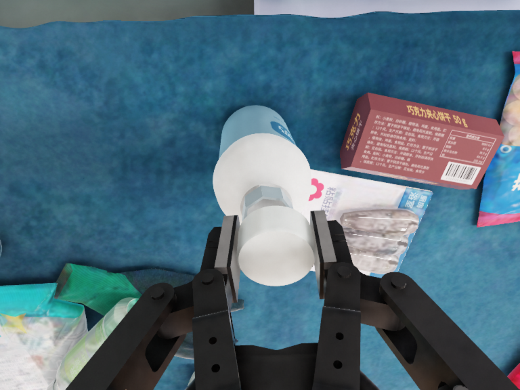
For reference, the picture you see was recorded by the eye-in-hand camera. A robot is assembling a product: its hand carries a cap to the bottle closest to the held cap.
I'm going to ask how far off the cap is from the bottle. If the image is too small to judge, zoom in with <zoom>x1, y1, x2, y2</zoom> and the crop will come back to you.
<zoom>190, 150, 370, 330</zoom>
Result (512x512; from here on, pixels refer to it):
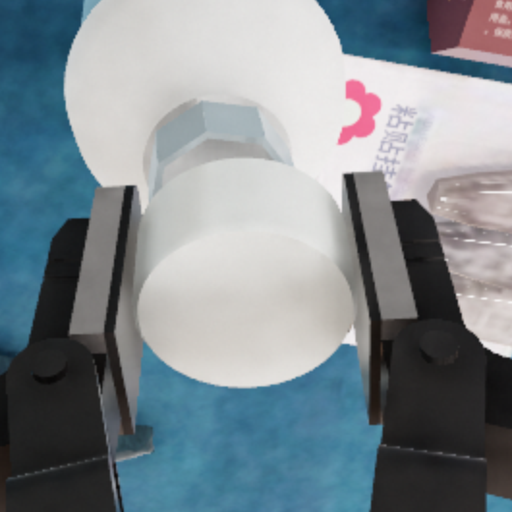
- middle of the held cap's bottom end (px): (241, 242)
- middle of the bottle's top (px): (223, 197)
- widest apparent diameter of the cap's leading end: 209 px
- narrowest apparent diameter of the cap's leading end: 159 px
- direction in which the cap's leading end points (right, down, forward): [0.00, -0.56, 0.83]
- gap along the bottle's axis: 27.4 mm
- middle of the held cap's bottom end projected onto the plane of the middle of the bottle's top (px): (227, 164)

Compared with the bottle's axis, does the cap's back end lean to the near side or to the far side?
far side

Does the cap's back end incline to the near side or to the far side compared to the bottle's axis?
far side

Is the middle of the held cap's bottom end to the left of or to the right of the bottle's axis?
right

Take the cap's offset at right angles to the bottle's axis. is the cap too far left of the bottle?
no

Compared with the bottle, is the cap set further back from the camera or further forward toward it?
Further forward

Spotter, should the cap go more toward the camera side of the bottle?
No

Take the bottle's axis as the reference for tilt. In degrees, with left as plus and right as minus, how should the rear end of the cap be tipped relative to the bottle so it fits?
-5°
